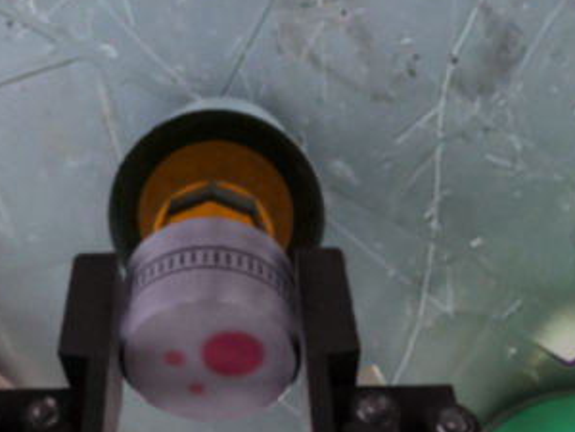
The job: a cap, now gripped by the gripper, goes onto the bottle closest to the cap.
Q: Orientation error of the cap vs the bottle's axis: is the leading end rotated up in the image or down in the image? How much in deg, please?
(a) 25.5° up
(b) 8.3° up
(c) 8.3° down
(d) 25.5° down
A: a

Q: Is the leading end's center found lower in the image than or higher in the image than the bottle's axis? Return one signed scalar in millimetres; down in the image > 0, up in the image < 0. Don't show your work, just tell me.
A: 1.6

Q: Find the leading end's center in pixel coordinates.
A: (209, 285)

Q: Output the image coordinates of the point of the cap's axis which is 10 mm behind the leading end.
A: (209, 325)

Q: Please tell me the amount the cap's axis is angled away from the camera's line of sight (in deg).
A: 40.9

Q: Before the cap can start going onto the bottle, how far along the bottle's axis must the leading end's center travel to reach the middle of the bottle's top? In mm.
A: Can't tell exactly from nearly end-on: probably 0 to 17 mm. A side view would help.

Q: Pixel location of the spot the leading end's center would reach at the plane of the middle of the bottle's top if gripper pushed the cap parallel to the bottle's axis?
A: (211, 264)

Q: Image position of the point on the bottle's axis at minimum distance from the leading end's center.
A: (208, 275)
